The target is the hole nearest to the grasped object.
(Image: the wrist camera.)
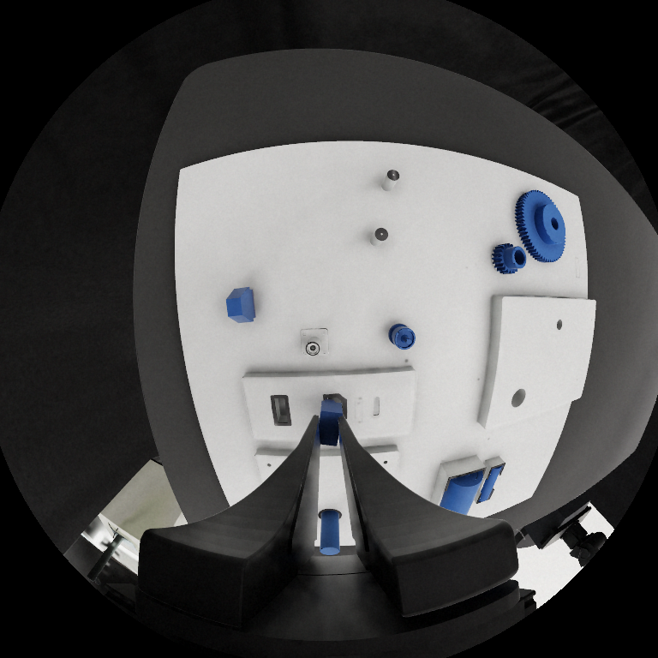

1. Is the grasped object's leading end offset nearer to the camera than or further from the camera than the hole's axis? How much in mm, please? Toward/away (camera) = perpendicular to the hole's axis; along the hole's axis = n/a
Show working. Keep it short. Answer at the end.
Leading end at [328, 411], hole at [335, 409]
Gap along the axis ≈ 2.0 mm
Pushed straight in, it lands at [328, 409]
Its miss has a component of 0.2 px nearer to the camera
Scale that way ≈ 1.29 px/mm
Offset = 0.2 / 1.29 = 0.2 mm
Answer: 0.2 mm nearer
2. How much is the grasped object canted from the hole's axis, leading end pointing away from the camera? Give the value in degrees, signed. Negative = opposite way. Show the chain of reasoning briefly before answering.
Leading end at [328, 411]
20 mm back along its center line: [329, 423]
If it were straight, that would be at [328, 427]
The difference has a component of 3.2 px nearer to the camera
At about 1.41 px/mm, that's 3.2 / 1.41 = 2.3 mm
Its back end leans asin(2.3 / 20) = 7° that way, so its leading end points further from the camera
Answer: 7
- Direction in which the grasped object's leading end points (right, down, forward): [-0.01, -0.05, 1.00]
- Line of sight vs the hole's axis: 29°
